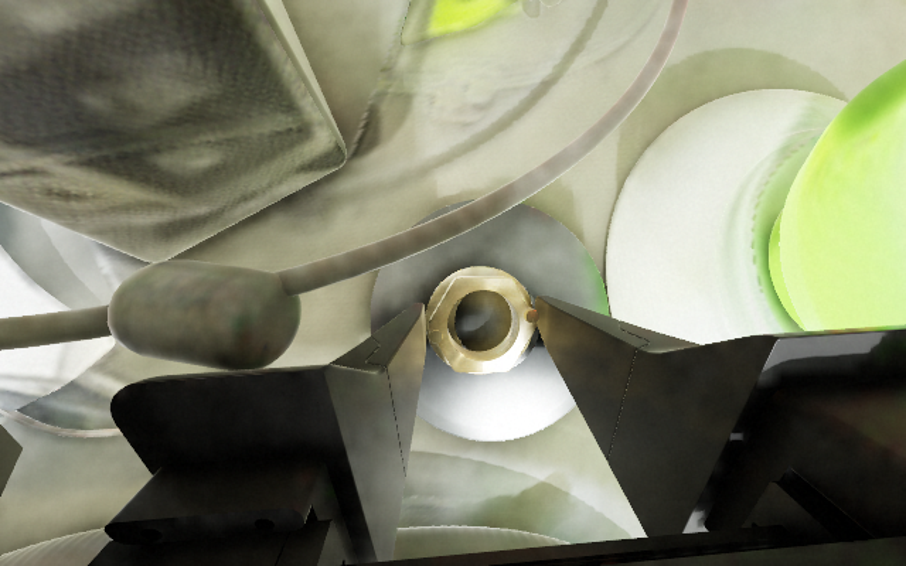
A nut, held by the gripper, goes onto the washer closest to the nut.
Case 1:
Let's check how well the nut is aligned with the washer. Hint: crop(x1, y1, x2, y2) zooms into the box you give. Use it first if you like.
crop(340, 140, 570, 370)
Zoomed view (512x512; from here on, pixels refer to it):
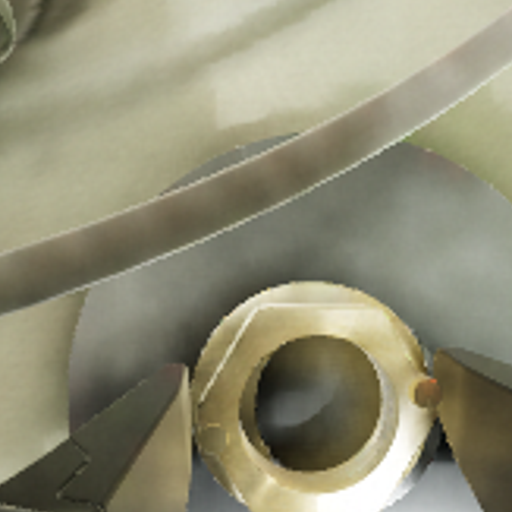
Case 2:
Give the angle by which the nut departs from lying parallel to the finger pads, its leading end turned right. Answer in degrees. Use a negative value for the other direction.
-1
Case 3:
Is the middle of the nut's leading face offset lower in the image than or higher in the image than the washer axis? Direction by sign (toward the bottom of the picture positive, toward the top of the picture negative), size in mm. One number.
-1
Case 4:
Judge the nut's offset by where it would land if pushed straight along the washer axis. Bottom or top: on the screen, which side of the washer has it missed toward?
top
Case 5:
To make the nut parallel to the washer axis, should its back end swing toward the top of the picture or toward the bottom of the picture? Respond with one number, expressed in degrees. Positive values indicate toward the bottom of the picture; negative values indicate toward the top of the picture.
-10
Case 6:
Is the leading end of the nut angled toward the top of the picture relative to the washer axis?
yes
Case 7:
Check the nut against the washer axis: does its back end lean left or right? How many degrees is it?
0 degrees
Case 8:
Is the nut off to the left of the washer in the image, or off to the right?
It's off to the left.
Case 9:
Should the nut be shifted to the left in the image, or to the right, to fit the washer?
It should be shifted to the right.
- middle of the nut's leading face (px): (309, 400)
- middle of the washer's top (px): (335, 406)
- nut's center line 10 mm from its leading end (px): (317, 413)
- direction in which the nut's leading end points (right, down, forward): [-0.05, -0.09, 0.99]
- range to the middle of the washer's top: 12.2 cm
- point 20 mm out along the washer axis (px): (358, 413)
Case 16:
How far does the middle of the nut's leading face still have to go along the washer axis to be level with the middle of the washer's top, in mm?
Hard to tell when looking along the axis: roughly 0 to 12 mm. A side view would help.
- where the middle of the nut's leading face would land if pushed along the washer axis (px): (306, 399)
